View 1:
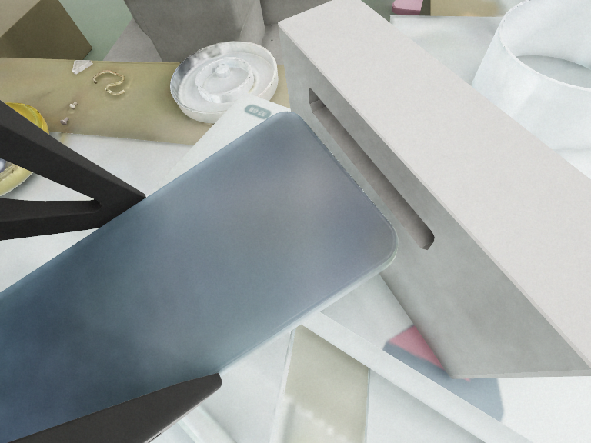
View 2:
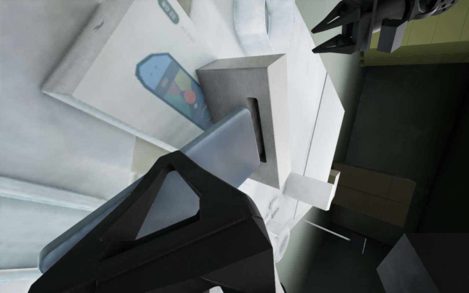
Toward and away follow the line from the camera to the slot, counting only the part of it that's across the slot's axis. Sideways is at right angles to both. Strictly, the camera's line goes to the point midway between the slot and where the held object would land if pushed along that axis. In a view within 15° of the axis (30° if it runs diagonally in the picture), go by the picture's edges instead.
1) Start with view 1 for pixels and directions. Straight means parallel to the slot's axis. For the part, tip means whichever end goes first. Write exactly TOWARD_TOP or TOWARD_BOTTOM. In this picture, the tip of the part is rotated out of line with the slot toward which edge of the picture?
TOWARD_TOP
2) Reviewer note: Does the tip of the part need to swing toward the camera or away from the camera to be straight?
The tip needs to swing 7° away from the camera.
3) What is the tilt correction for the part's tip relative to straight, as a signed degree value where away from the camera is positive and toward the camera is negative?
+7°
